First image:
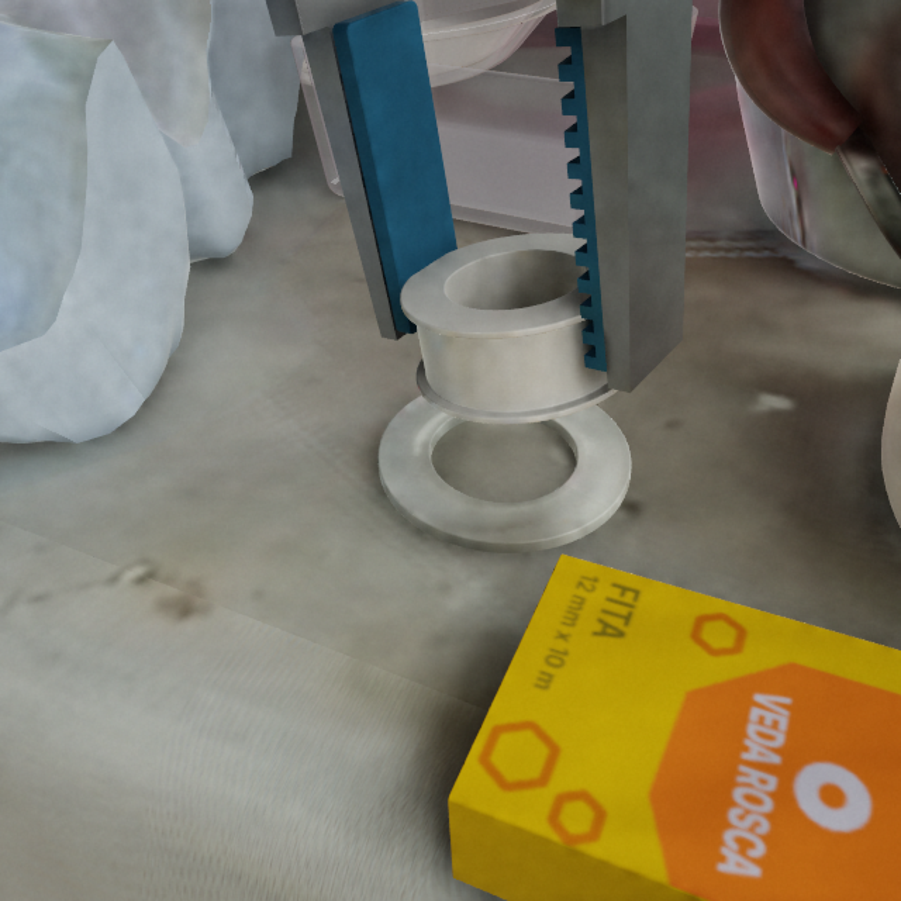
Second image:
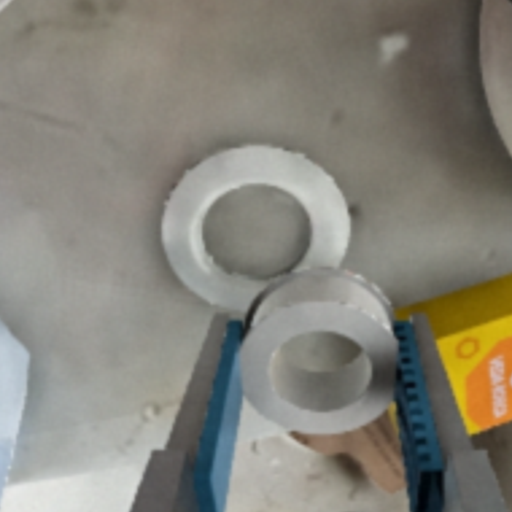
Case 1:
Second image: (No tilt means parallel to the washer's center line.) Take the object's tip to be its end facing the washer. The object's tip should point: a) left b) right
a
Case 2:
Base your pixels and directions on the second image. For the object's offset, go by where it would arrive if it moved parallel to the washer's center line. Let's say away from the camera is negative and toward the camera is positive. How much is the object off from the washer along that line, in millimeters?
-13.9 mm
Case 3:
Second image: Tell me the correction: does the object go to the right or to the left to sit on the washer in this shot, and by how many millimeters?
To the left, 10.2 millimeters
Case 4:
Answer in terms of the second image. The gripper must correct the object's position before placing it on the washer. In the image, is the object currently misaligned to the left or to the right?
To the right
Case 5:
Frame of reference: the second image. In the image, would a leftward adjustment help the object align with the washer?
Yes
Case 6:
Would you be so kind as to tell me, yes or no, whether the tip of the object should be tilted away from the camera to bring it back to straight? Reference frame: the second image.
No
